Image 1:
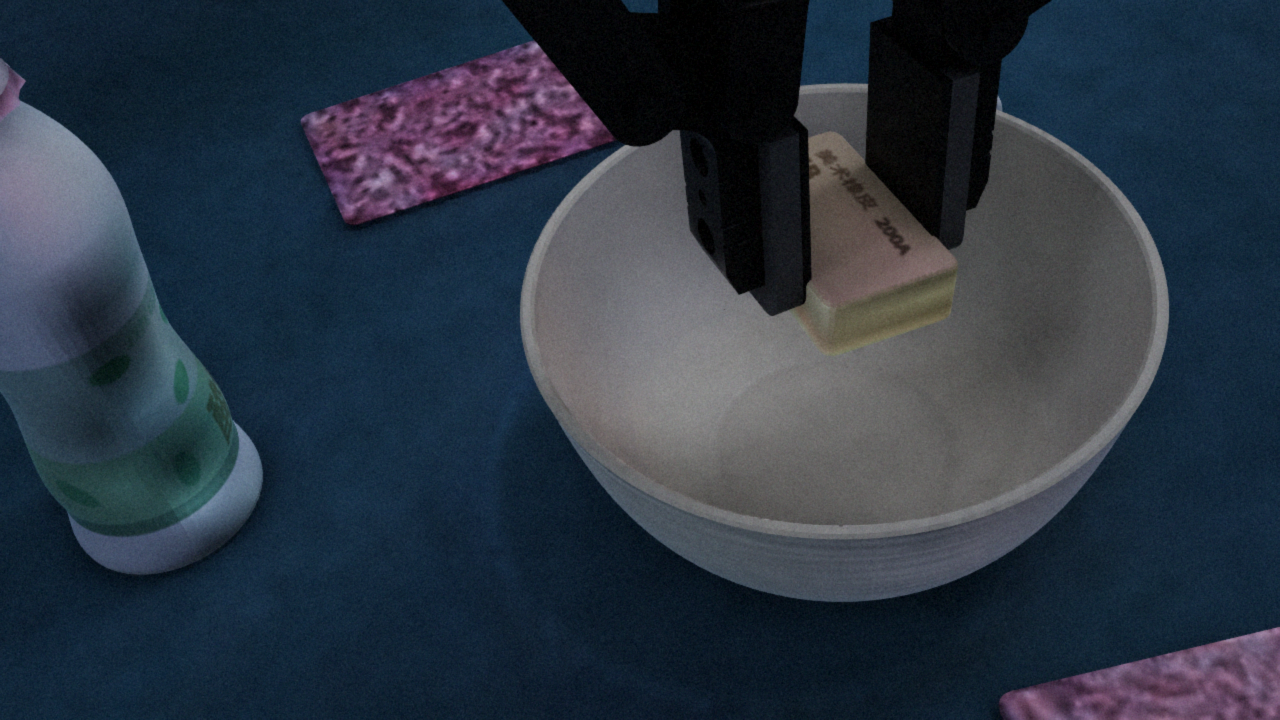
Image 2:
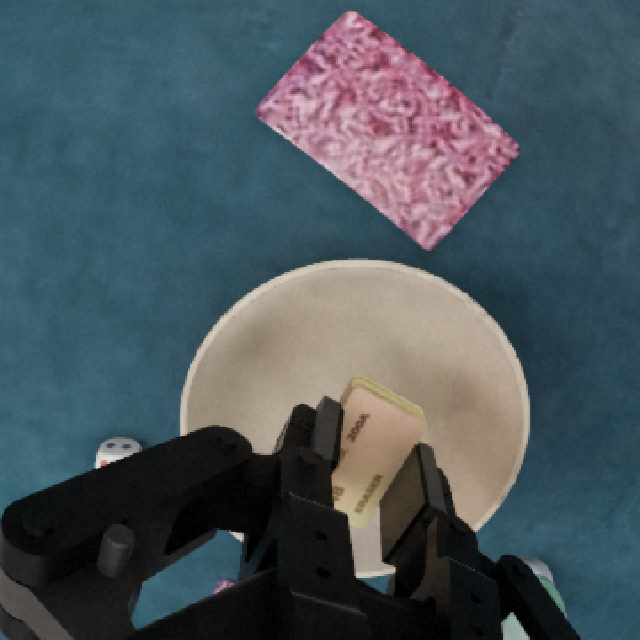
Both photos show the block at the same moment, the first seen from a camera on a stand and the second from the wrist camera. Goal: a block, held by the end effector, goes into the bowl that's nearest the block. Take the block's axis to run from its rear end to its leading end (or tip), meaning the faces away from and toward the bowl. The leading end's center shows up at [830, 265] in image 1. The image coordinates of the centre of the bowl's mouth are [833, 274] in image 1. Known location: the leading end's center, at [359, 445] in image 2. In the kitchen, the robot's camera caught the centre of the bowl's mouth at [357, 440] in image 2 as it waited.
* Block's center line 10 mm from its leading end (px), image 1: [833, 224]

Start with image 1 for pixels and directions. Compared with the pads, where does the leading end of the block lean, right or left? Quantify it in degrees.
1° left
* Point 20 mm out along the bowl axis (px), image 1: [833, 190]

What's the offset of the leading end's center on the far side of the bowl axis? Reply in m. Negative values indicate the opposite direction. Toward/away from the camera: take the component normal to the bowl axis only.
0.000

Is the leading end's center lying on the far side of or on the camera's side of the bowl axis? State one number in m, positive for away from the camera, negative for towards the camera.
0.000

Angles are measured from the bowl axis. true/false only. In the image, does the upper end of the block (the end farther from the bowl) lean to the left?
false

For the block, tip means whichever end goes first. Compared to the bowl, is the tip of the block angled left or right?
Left.
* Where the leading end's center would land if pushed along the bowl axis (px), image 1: [830, 275]

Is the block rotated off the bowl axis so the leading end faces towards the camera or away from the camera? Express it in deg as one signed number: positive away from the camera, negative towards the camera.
-1

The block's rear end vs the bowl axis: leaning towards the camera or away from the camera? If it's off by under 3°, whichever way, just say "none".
none
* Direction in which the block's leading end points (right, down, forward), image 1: [0.05, 0.68, 0.73]
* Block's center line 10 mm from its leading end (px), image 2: [359, 459]
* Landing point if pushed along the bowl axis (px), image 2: [358, 441]
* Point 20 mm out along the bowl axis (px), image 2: [360, 471]
